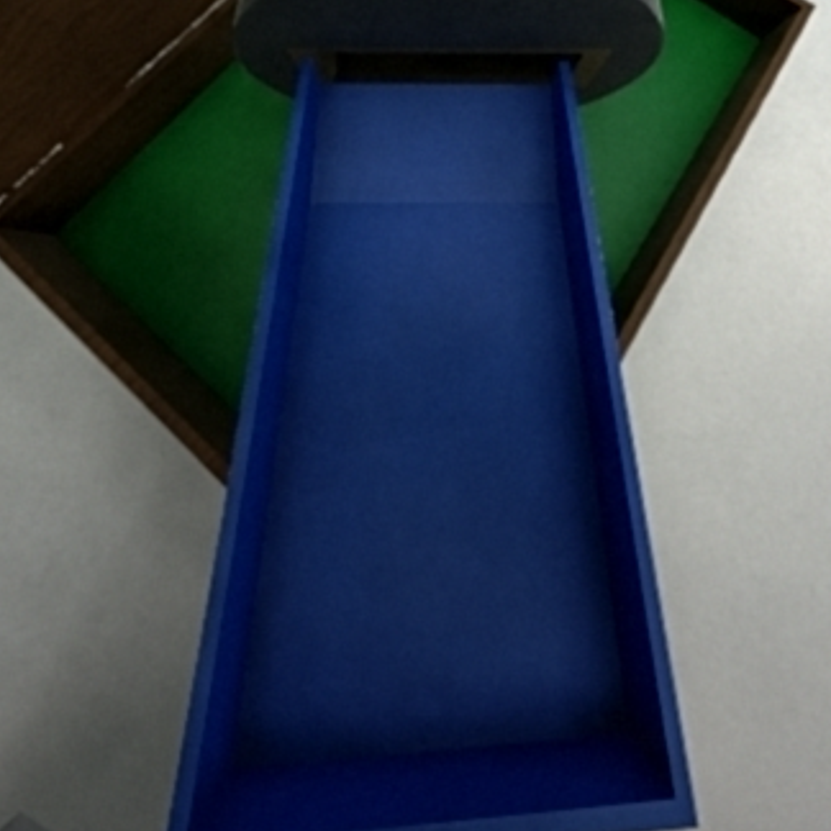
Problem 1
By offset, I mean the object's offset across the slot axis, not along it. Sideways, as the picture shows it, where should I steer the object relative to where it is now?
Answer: Further right
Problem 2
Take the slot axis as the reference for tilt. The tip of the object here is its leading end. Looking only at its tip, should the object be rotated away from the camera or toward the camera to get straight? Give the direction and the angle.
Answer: Toward the camera, 12°
